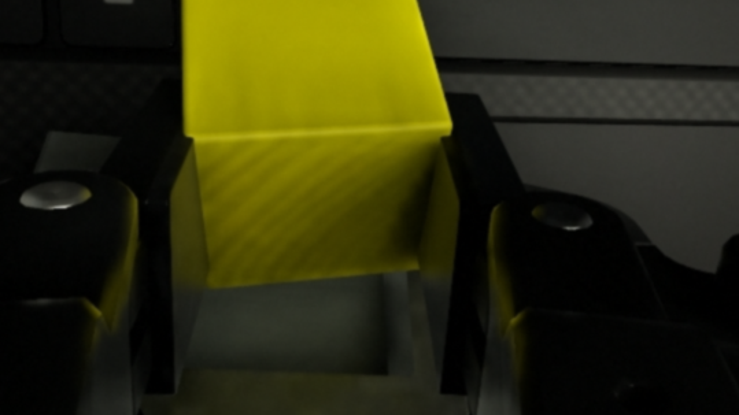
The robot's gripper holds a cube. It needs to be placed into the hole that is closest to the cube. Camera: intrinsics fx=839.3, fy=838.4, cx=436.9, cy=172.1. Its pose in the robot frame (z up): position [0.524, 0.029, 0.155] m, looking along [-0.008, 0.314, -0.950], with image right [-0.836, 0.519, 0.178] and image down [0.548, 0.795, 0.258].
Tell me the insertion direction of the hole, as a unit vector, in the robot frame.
[0.55, 0.67, -0.50]
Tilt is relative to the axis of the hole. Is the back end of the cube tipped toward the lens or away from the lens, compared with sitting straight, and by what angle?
Toward the lens, 5°
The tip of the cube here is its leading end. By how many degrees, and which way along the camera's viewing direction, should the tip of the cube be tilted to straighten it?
5° toward the camera
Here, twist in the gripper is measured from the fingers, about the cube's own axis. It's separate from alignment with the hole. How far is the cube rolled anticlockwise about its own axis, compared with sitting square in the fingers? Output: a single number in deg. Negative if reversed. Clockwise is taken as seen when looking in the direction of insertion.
8
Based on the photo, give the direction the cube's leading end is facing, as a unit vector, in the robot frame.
[0.46, 0.69, -0.56]
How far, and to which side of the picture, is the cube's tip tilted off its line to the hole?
4° to the right
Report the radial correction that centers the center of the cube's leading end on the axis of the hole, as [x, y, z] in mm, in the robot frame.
[4.0, 4.3, 10.2]
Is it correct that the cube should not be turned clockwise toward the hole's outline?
No
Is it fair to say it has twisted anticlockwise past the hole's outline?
Yes
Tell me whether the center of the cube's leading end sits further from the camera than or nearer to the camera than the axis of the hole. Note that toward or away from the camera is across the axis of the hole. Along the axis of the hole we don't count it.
Further
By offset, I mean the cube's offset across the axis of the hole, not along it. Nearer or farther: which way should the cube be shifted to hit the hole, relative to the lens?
Nearer
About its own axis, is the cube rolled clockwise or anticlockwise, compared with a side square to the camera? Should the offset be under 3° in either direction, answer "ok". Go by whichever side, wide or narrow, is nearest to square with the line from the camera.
Anticlockwise
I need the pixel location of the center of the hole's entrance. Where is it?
(299, 271)
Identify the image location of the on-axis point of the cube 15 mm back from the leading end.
(307, 120)
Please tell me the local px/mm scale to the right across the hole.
7.4
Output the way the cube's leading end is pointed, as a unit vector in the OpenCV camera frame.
[-0.13, 0.65, 0.75]
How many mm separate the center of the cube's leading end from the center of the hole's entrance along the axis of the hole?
3 mm
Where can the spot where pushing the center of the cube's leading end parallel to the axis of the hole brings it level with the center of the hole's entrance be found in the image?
(304, 209)
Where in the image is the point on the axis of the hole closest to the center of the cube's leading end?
(302, 255)
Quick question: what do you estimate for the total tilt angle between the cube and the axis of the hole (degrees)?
7
